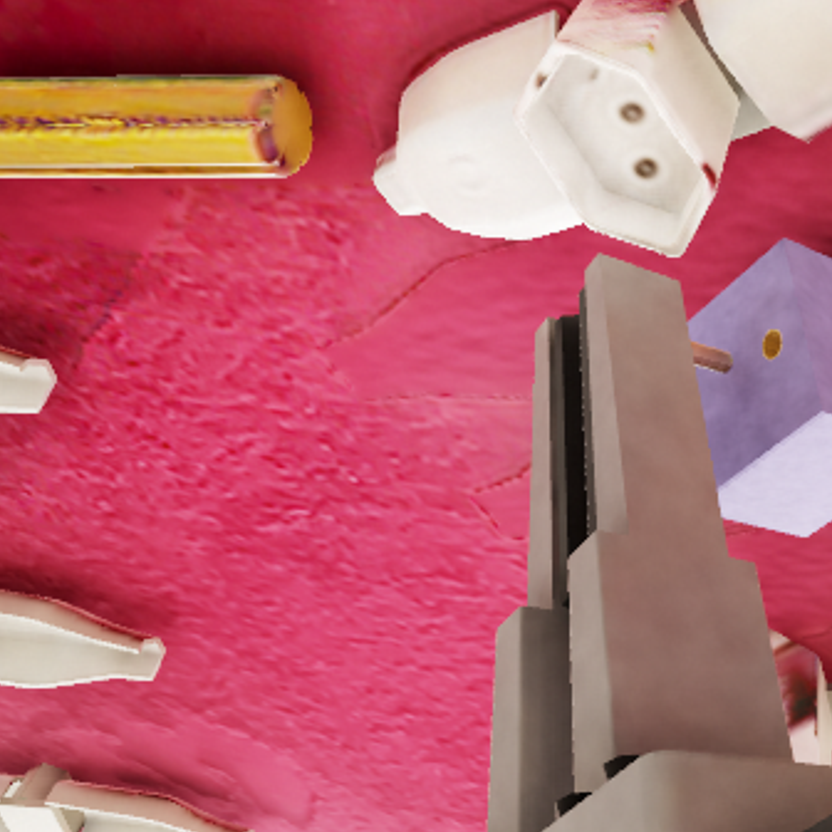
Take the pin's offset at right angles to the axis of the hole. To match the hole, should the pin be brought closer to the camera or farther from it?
Closer

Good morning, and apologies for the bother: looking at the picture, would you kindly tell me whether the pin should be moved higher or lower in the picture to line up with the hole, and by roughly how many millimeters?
Higher, by 5.1 mm
